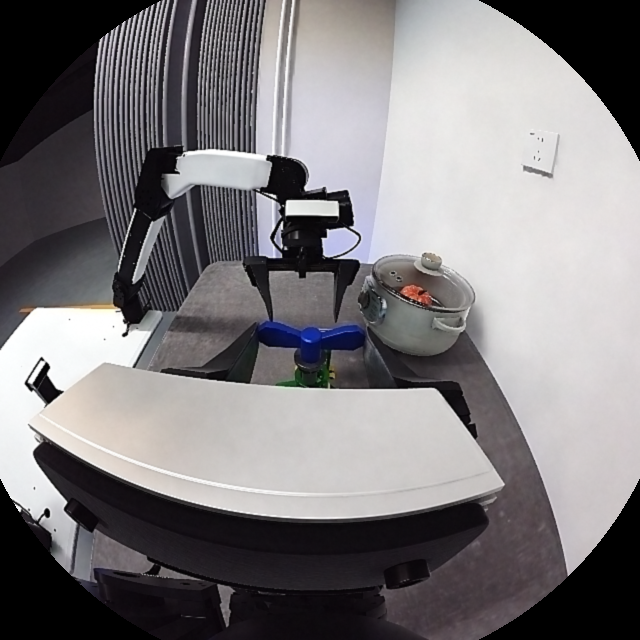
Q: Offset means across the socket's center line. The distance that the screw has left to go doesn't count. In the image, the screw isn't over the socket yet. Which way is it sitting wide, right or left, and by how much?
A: Left, 2.1 mm
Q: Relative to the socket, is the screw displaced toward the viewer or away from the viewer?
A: Toward the viewer
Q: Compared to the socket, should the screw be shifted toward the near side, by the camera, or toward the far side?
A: Toward the far side, 10.4 mm.
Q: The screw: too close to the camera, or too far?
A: Too close
